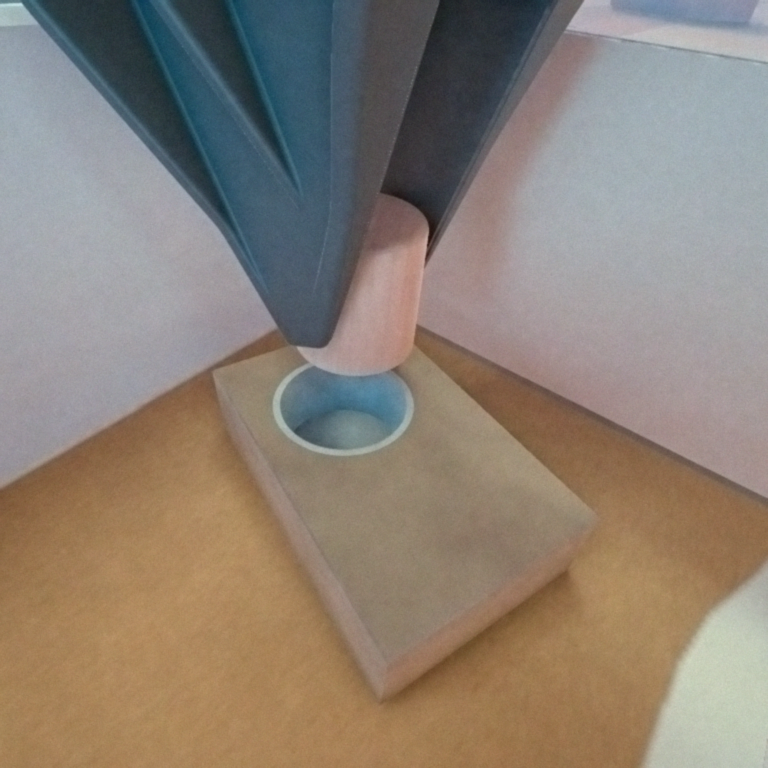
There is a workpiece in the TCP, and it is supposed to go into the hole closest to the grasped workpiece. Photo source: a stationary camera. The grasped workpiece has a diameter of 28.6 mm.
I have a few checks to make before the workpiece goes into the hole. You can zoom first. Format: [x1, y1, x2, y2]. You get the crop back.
[200, 240, 480, 520]
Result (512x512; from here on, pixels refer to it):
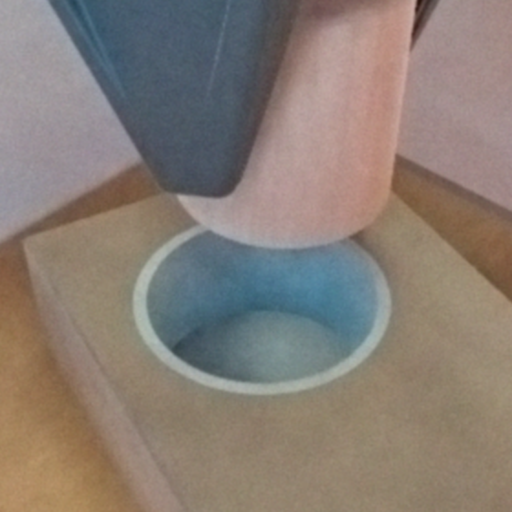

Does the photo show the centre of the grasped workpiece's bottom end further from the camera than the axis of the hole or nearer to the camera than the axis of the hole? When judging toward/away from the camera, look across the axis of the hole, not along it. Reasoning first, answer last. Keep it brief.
Lower end at (282, 176), hole at (263, 294)
Gap along the axis ≈ 11.0 mm
Pushed straight in, it lands at (280, 239)
Its miss has a component of 56.1 px further from the camera
Scale that way ≈ 4.96 px/mm
Offset = 56.1 / 4.96 = 11.3 mm
=> further

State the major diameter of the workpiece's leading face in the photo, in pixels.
216 px

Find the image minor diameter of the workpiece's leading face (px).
134 px

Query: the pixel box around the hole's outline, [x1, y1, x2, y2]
[146, 221, 377, 383]

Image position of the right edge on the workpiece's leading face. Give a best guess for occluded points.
(390, 179)

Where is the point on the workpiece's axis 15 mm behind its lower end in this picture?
(286, 78)

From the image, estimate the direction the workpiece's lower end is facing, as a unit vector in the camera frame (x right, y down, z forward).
[-0.07, 0.73, 0.68]

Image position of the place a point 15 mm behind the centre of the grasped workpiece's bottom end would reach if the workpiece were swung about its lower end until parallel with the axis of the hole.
(286, 77)

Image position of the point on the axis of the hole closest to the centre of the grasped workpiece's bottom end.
(264, 231)

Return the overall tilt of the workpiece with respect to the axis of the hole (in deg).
1°
